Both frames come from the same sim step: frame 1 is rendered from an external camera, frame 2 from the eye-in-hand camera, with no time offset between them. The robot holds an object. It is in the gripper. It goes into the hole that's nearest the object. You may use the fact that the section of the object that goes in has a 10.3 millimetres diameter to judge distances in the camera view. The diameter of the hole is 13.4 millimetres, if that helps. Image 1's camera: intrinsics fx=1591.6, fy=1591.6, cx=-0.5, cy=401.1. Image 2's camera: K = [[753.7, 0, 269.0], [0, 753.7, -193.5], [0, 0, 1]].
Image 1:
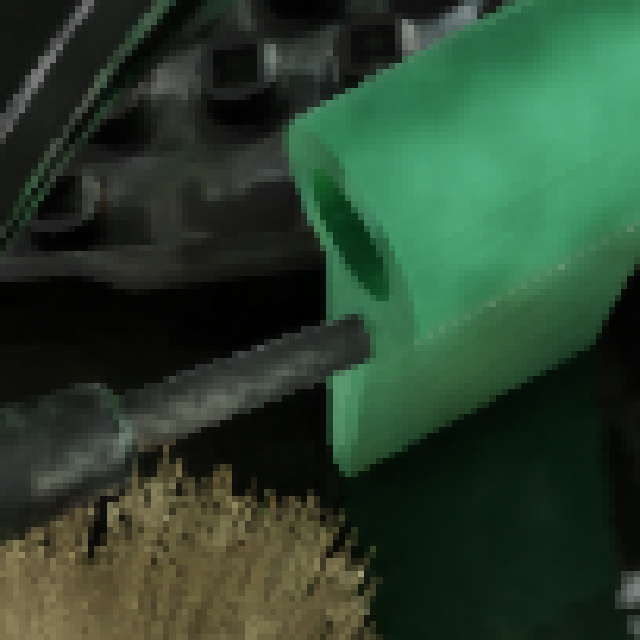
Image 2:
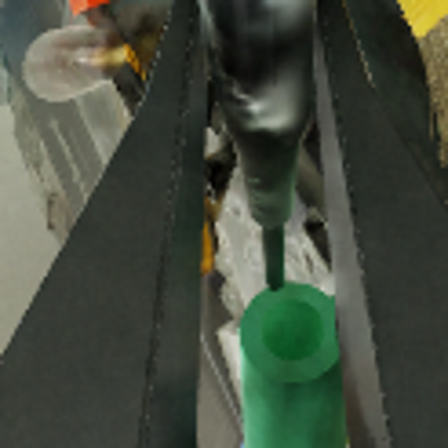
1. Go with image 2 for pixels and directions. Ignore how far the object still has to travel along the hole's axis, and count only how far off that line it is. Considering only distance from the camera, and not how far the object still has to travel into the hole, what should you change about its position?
Move it closer to the camera
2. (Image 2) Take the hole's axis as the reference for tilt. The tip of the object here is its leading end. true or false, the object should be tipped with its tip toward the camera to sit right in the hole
true
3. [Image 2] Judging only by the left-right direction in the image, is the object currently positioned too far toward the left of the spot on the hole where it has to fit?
Yes
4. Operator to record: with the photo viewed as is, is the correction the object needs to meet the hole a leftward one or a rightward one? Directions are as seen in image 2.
Rightward
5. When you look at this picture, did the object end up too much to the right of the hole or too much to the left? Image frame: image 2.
left
